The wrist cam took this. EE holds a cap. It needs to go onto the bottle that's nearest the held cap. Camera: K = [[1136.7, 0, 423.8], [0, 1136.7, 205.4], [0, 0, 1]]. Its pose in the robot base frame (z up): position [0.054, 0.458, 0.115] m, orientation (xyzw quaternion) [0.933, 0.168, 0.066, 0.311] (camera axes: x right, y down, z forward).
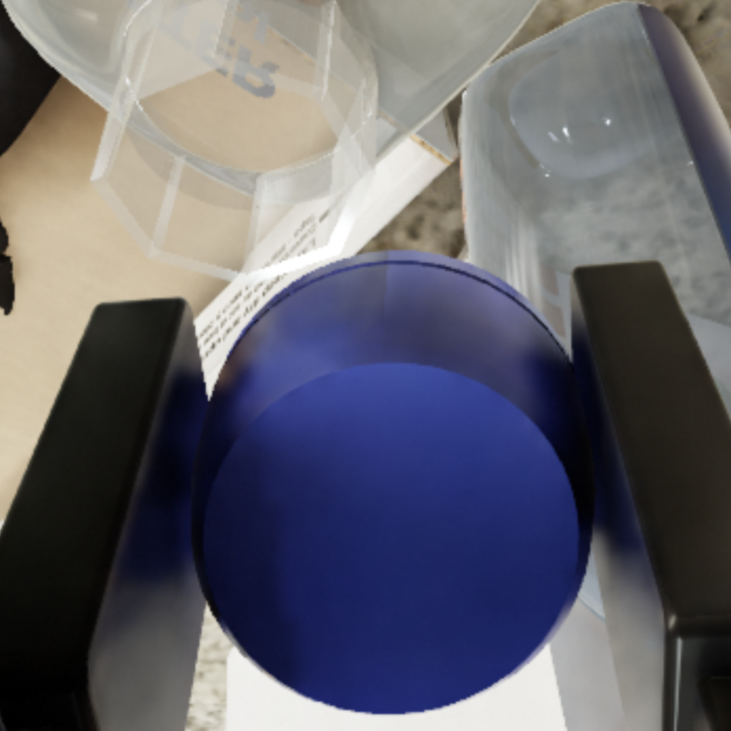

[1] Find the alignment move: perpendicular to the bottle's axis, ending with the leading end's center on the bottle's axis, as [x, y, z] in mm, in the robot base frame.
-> [-18.4, 6.5, 0.0]
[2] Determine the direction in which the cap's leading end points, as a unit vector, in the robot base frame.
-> [0.18, -0.43, -0.88]
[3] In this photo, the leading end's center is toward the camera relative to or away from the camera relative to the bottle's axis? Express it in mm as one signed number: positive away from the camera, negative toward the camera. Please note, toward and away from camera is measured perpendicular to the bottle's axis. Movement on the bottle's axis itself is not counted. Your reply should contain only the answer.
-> 10.6
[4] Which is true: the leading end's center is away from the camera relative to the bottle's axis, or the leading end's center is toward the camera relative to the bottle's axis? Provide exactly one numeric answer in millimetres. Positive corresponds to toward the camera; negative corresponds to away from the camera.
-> -10.6
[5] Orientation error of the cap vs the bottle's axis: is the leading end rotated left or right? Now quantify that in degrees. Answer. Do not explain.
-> Right, 4°
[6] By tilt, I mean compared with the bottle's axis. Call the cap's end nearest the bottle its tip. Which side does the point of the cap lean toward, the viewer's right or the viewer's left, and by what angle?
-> The viewer's right, 4°
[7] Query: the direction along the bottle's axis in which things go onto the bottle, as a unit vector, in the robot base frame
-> [0.00, 0.00, -1.00]
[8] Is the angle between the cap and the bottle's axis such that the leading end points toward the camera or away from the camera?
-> Away
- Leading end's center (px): x=397, y=429
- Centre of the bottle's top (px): x=233, y=178
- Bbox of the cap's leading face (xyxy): [212, 248, 581, 600]
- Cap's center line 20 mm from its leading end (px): x=390, y=533
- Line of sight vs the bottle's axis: 36°
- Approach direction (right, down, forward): [-0.02, -0.60, 0.80]
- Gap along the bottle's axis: 19.3 mm
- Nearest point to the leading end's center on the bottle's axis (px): x=204, y=322
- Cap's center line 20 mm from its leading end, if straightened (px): x=397, y=642
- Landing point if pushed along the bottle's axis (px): x=397, y=280
